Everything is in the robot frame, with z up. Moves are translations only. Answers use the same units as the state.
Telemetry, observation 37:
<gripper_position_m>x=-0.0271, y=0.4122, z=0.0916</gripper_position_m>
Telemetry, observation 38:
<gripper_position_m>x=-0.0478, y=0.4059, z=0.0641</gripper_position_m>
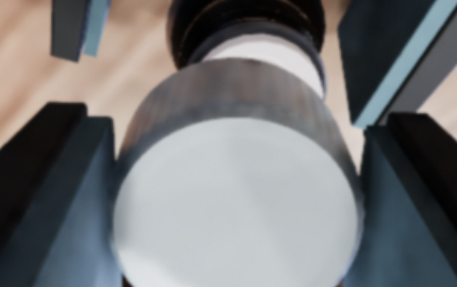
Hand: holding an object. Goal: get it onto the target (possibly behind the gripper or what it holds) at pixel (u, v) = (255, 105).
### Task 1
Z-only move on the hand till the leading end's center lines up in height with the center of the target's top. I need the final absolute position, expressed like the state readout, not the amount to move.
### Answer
x=-0.0478, y=0.4059, z=0.0584
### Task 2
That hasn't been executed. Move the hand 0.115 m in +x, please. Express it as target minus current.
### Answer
x=0.1150, y=0.0000, z=0.0000
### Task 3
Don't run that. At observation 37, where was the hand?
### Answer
x=-0.0271, y=0.4122, z=0.0916
